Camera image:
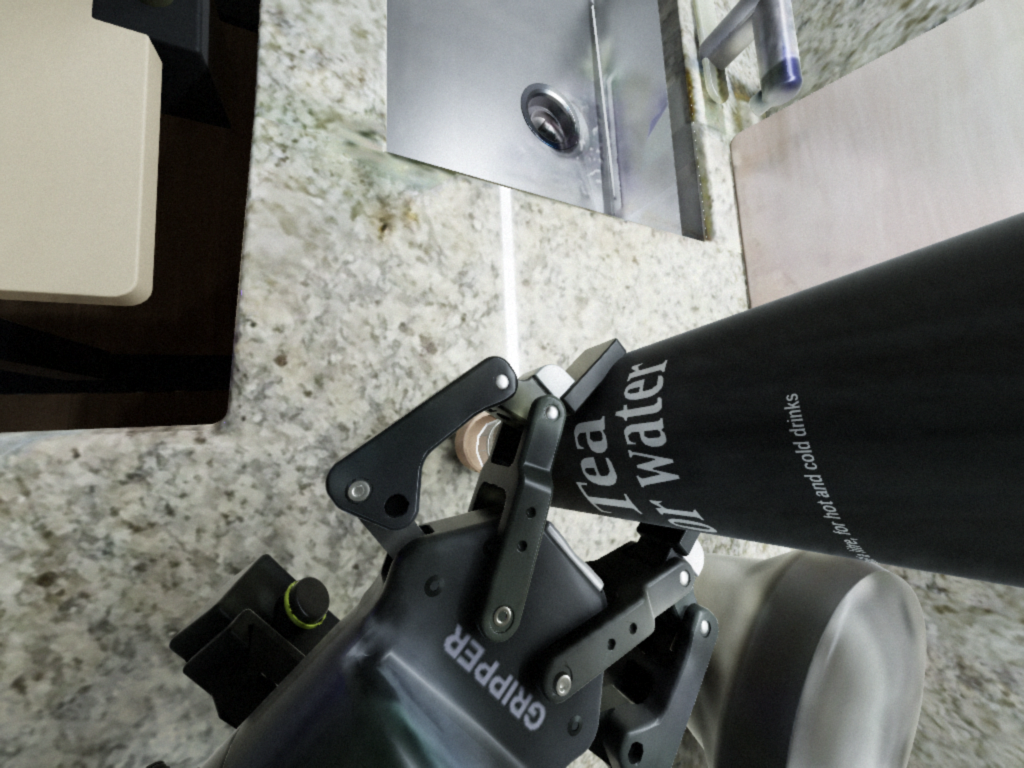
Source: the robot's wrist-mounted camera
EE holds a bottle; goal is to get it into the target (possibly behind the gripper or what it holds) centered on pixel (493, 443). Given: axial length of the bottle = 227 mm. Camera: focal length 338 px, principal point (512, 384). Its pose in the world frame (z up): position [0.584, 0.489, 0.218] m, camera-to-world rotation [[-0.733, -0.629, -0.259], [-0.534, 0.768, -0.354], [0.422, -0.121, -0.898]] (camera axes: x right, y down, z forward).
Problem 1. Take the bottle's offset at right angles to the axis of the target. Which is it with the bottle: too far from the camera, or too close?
Too far from the camera, 2.9 mm.
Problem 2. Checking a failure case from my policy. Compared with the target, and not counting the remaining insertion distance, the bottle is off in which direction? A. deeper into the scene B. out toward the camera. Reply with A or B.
A
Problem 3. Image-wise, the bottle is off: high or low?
Low
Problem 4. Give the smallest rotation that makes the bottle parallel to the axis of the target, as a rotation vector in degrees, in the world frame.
[-7, 1, 0]
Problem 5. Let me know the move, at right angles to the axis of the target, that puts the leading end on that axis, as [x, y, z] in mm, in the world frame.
[3.7, -0.6, 0.0]
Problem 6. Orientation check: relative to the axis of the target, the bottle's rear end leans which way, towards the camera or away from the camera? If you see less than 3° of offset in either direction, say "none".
Away
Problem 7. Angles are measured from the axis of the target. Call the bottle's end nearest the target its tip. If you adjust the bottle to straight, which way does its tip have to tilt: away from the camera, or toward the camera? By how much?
Away from the camera, 5 degrees
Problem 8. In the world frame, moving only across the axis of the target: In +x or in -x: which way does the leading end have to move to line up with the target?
+x
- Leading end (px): (502, 447)
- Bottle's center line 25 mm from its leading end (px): (520, 445)
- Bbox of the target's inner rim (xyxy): [466, 414, 519, 472]
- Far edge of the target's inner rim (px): (519, 446)
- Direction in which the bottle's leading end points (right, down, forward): [-0.50, 0.20, 0.84]
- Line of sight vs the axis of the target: 22°
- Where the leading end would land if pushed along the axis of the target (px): (497, 446)
